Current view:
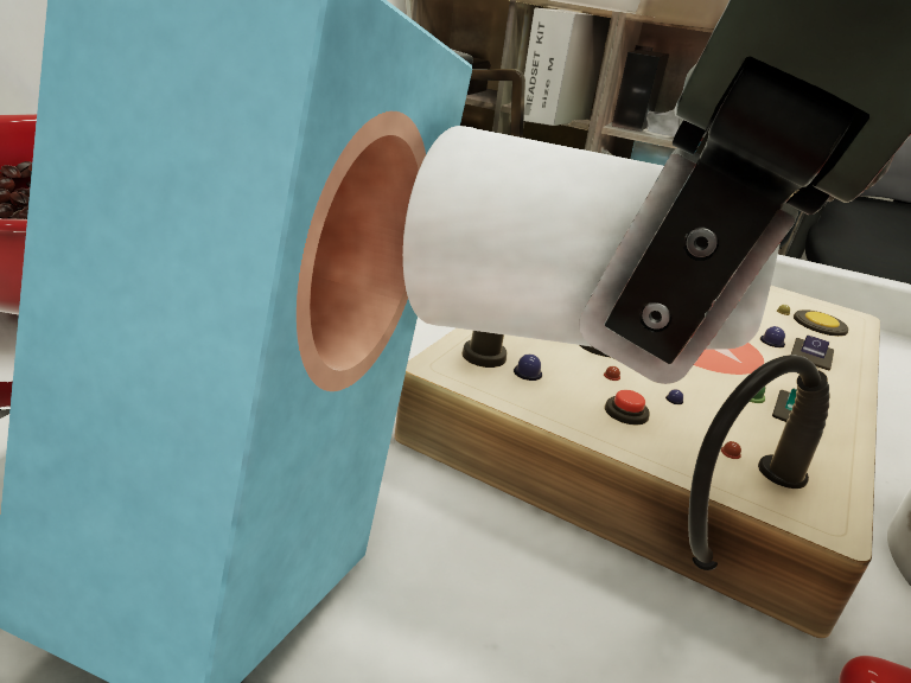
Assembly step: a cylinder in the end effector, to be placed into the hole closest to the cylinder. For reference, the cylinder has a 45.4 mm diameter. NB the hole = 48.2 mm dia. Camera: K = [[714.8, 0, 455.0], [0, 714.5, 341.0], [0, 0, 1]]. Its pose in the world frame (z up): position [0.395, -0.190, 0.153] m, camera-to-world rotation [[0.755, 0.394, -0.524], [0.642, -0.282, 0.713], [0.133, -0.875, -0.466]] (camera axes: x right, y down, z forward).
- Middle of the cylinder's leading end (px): (447, 227)
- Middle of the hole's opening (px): (372, 256)
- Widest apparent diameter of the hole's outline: 242 px
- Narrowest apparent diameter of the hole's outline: 96 px
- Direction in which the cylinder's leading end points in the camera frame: [-0.91, -0.21, 0.35]
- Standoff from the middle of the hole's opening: 6.2 mm
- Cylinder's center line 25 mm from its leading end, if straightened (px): (551, 254)
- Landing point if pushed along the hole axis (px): (423, 221)
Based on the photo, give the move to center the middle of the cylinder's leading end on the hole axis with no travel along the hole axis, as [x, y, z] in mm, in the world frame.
[8.8, -24.8, -0.4]
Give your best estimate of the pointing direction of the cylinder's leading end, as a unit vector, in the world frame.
[-0.96, -0.27, -0.11]
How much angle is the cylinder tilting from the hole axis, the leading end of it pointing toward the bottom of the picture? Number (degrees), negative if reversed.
4
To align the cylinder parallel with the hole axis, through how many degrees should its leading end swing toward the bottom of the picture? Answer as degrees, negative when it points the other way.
-4
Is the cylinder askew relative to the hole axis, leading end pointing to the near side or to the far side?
Far side
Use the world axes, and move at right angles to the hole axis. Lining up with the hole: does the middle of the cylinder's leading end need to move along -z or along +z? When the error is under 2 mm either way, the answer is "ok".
ok
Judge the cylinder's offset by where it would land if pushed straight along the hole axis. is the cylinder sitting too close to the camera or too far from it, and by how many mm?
too far from the camera, 24.3 mm
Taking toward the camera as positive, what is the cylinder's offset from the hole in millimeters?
-24.3 mm
